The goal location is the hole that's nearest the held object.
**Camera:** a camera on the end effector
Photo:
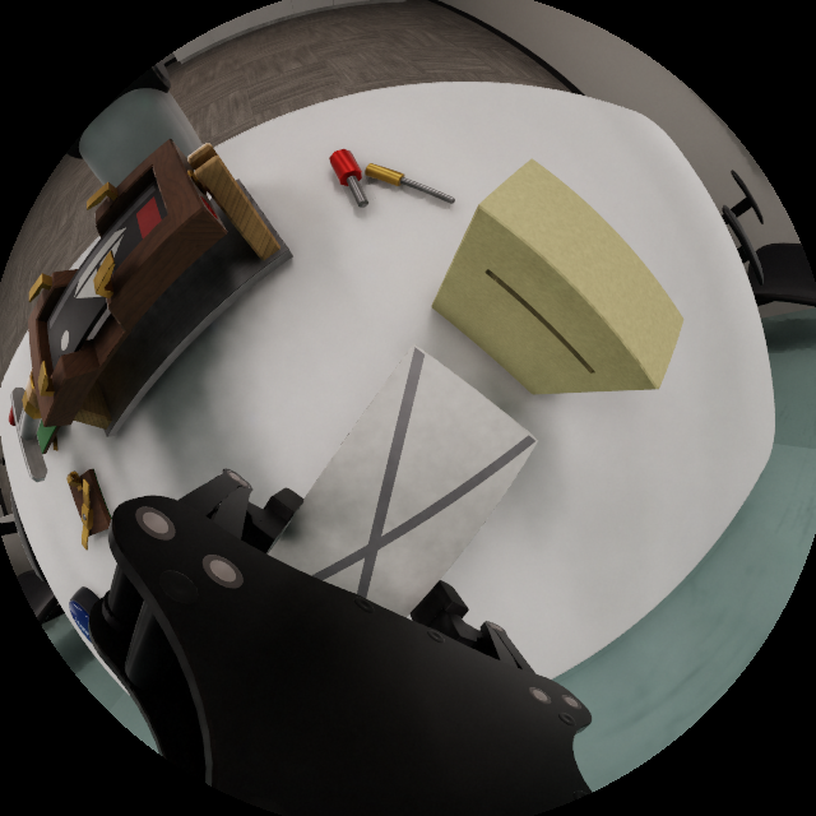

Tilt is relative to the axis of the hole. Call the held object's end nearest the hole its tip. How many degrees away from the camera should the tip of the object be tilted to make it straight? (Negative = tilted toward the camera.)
-3°

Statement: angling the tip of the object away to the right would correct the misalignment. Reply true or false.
true

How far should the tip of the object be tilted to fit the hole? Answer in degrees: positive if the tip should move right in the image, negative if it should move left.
+4°

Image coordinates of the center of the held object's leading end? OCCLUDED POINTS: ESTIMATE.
(480, 394)

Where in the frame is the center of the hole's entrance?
(544, 322)

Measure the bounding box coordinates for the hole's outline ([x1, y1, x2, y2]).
[484, 268, 595, 373]

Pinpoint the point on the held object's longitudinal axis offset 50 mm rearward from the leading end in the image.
(394, 516)

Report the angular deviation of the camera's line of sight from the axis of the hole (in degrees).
59°

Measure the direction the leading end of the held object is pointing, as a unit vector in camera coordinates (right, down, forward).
[0.58, -0.81, 0.08]

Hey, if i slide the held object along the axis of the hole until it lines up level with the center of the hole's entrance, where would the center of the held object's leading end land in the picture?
(537, 316)

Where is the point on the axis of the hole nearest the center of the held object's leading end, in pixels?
(488, 400)

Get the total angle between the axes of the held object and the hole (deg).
5°
